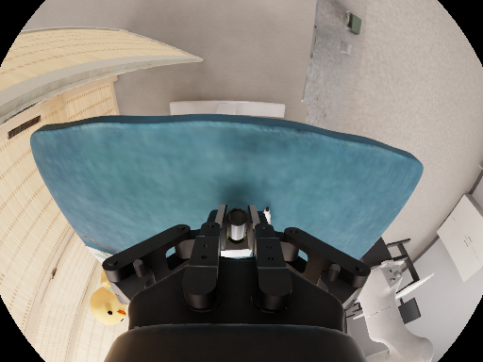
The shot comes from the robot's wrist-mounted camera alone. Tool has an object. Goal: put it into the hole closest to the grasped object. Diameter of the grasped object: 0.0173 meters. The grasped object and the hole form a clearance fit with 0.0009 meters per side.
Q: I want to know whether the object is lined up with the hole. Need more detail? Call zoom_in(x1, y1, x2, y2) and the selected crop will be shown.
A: zoom_in(190, 180, 290, 280)
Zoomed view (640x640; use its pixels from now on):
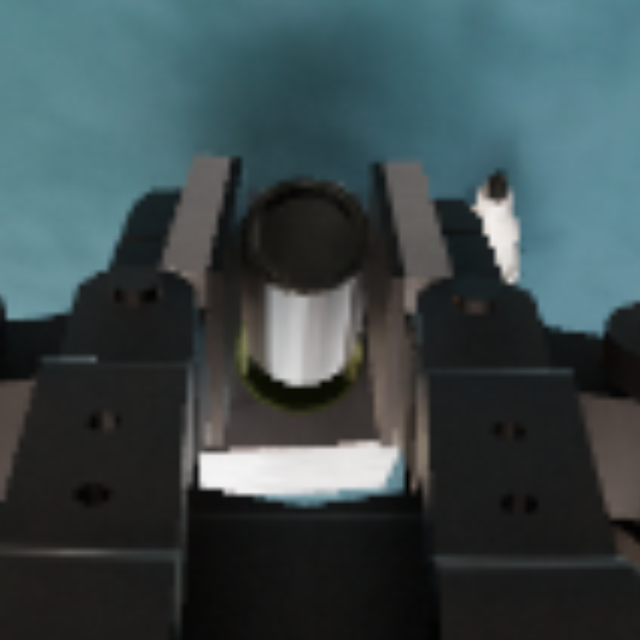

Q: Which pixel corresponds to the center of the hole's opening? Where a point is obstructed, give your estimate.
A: (299, 351)

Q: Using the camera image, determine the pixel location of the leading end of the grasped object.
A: (301, 331)

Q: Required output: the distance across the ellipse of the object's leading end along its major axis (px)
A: 113 px

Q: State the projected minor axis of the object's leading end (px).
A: 106 px

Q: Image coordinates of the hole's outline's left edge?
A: (239, 346)

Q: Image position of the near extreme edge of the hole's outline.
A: (295, 408)

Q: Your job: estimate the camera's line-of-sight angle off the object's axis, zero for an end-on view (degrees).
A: 18°

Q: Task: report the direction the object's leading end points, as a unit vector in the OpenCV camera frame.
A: [-0.04, 0.55, 0.83]

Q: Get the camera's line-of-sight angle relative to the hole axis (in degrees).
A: 17°

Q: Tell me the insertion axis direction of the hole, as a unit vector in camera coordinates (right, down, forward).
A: [-0.05, 0.56, 0.83]

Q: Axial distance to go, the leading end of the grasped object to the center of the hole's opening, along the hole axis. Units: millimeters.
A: Hard to tell from this far: probably 0 to 12 mm. A closer look would settle it.

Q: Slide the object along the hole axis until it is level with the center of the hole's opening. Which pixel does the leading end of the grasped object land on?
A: (300, 346)

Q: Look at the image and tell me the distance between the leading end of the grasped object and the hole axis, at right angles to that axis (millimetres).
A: 1 mm
